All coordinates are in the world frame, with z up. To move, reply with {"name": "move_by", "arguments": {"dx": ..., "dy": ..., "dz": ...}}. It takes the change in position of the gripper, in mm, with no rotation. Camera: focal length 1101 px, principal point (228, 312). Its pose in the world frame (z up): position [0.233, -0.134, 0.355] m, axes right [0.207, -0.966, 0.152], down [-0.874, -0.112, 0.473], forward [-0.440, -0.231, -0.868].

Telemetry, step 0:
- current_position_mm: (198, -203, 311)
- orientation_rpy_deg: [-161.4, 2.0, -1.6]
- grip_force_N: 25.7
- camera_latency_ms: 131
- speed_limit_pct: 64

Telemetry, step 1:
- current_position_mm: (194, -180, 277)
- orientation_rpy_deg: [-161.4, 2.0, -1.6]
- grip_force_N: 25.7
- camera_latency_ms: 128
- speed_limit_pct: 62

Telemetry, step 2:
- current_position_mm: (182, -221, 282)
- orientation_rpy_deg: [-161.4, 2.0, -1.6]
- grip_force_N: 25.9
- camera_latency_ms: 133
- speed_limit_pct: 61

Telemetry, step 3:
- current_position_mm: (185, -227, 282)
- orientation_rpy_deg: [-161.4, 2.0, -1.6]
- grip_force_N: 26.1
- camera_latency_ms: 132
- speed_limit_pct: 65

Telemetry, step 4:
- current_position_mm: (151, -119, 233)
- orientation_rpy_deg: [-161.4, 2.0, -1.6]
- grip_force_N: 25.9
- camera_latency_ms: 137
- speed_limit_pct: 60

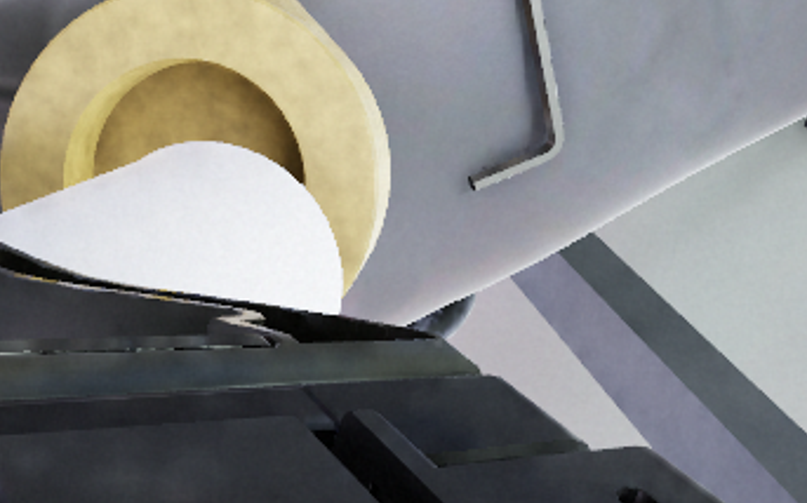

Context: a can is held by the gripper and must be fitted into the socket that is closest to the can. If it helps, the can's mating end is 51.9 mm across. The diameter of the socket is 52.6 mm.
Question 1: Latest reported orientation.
[-161.4, 2.0, -1.6]

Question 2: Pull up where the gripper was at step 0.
(198, -203, 311)

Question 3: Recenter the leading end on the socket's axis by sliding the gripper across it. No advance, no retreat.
{"name": "move_by", "arguments": {"dx": 11, "dy": 13, "dz": -9}}
